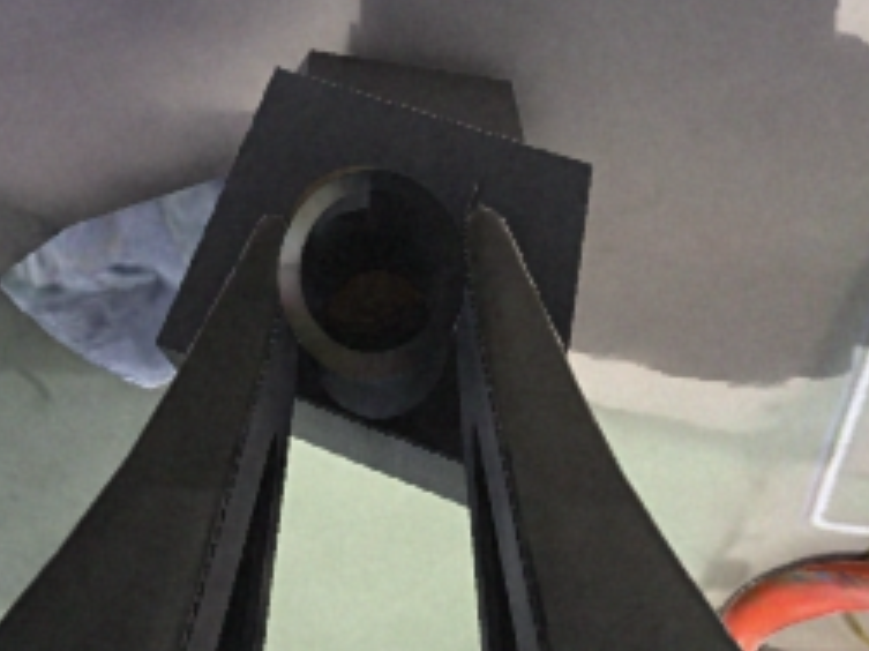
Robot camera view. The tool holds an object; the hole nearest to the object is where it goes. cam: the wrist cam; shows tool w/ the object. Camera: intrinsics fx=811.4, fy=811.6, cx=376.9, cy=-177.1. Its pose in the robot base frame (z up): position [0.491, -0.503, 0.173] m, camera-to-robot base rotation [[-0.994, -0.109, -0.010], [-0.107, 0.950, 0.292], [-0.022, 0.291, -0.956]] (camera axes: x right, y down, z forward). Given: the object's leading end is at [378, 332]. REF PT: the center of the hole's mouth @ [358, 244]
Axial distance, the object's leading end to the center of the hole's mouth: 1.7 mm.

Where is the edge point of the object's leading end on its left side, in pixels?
[308, 332]
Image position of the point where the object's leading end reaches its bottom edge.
[378, 418]
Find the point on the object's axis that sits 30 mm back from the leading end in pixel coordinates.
[373, 279]
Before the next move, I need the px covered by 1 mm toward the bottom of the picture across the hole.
7.7
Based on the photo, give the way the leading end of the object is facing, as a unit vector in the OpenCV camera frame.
[0.02, 0.65, 0.76]
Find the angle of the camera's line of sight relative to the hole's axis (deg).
17 degrees
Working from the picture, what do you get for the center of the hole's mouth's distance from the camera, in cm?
12.8 cm
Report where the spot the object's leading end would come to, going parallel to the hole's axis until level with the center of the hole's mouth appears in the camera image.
[378, 335]
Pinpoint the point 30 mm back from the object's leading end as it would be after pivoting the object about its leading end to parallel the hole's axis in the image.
[383, 261]
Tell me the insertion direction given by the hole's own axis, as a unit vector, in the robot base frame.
[-0.07, 0.87, -0.49]
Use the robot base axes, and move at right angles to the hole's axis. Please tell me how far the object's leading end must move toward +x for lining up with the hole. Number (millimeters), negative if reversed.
3.5
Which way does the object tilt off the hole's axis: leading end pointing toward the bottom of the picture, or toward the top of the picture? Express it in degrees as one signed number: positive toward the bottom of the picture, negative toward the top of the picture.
-3
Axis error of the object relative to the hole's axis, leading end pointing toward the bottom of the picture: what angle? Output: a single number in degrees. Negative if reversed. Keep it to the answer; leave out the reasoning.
-3
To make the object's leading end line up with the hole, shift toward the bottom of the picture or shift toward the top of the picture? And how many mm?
up, 11.0 mm
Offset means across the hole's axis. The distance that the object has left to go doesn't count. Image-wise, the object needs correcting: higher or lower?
Higher
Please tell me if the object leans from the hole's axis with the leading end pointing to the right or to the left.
right
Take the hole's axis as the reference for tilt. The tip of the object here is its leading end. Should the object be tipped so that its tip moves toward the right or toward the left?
Its tip should move toward the left.
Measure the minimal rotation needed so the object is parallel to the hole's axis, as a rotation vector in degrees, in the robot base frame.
[3, -1, -2]
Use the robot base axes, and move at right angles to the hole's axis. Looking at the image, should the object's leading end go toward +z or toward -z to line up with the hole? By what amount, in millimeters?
-z, 9.5 mm
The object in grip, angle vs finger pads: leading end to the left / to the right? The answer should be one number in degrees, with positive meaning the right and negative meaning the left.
0
